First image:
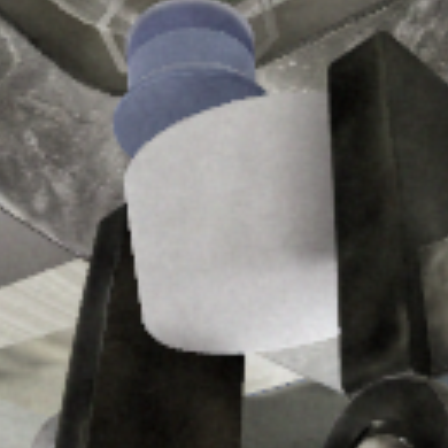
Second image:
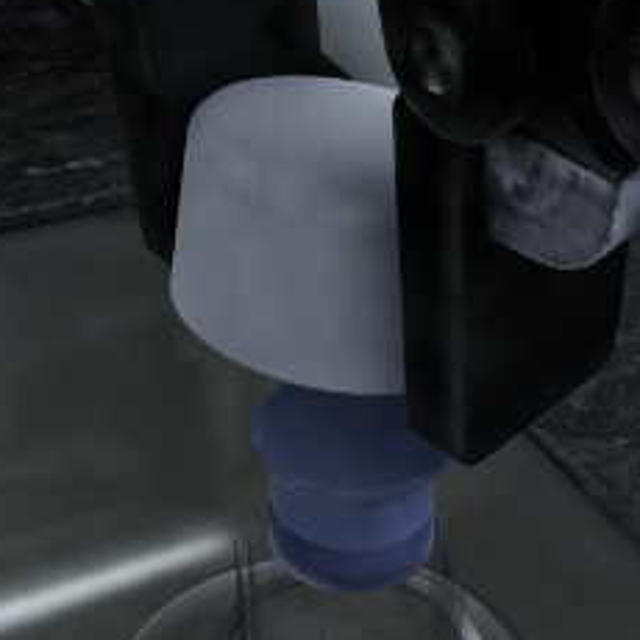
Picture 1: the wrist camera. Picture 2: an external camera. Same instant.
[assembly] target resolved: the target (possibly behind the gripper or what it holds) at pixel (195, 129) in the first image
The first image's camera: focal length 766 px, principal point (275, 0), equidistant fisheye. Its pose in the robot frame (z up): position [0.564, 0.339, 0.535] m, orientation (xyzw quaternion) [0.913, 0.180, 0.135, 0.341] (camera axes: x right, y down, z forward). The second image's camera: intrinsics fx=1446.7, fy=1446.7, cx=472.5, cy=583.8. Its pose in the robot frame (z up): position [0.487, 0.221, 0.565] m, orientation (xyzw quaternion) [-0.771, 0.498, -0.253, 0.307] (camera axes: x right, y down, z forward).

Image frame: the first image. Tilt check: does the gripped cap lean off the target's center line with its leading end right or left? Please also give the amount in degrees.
Left, 4°
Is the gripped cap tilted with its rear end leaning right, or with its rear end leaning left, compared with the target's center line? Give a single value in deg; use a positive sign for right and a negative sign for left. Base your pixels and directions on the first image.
+4
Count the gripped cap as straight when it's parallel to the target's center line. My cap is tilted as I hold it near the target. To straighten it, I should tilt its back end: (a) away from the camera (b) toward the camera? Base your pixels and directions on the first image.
b
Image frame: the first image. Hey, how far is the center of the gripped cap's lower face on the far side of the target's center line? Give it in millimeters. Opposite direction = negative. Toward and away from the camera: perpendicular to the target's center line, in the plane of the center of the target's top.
-2.5
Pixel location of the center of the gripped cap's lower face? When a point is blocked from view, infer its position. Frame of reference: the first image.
(263, 169)
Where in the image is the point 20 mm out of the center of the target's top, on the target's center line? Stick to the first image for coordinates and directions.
(206, 271)
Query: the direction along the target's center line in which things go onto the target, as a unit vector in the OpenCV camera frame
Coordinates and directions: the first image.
[-0.12, -0.67, 0.73]
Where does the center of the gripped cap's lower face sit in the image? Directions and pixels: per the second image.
(332, 308)
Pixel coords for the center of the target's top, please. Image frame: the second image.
(355, 424)
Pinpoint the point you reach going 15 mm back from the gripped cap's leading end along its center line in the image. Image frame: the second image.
(356, 167)
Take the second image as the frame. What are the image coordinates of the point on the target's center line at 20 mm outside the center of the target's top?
(361, 249)
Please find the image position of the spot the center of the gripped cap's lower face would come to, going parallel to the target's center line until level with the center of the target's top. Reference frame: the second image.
(330, 380)
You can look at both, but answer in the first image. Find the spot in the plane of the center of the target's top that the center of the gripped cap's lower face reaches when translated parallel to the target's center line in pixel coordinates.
(255, 110)
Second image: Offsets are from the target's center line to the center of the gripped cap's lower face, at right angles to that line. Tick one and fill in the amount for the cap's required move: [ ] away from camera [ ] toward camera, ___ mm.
Toward camera, 7.5 mm
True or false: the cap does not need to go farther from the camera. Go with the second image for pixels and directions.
True
